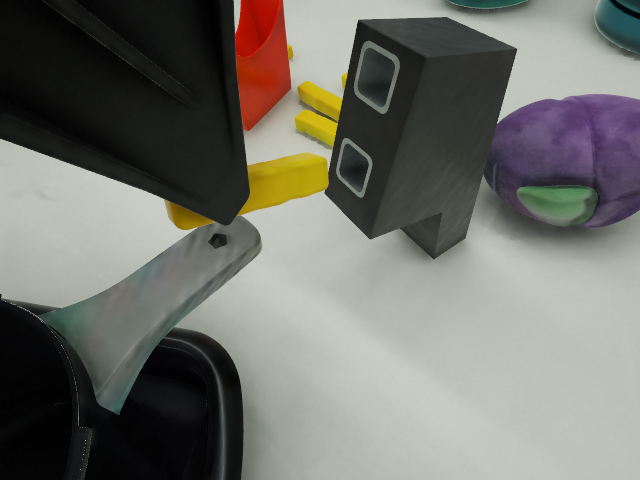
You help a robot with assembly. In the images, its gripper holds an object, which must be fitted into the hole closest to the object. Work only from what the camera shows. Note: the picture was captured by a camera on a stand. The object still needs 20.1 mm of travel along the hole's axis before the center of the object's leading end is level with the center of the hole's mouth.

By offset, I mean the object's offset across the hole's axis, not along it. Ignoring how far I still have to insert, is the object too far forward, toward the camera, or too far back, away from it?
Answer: It's too far forward.

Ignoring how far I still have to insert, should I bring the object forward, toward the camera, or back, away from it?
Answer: I should bring it back.

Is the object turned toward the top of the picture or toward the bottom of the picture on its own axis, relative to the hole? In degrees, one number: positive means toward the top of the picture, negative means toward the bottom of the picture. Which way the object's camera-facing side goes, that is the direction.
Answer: 21

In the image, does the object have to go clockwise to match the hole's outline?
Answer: Yes.

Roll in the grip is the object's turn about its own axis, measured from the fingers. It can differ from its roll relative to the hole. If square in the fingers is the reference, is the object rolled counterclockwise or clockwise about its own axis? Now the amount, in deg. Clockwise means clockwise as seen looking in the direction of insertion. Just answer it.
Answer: 8° counterclockwise

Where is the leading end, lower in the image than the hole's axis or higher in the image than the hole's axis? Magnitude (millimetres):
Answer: 2 mm higher

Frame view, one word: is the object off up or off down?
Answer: up

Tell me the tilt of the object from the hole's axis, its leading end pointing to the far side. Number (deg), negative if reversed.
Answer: 0

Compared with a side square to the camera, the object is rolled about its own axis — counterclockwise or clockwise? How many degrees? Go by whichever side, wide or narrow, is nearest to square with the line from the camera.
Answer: 19° clockwise

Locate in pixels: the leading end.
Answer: (321, 169)

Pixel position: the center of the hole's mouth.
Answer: (353, 167)

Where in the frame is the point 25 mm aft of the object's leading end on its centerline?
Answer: (257, 186)

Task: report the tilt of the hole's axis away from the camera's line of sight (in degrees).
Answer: 53

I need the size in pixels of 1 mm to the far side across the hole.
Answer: 1.5

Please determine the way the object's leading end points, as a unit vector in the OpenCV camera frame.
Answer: [0.82, -0.29, 0.49]

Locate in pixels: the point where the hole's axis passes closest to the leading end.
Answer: (310, 179)

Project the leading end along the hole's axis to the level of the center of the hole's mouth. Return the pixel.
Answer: (365, 158)
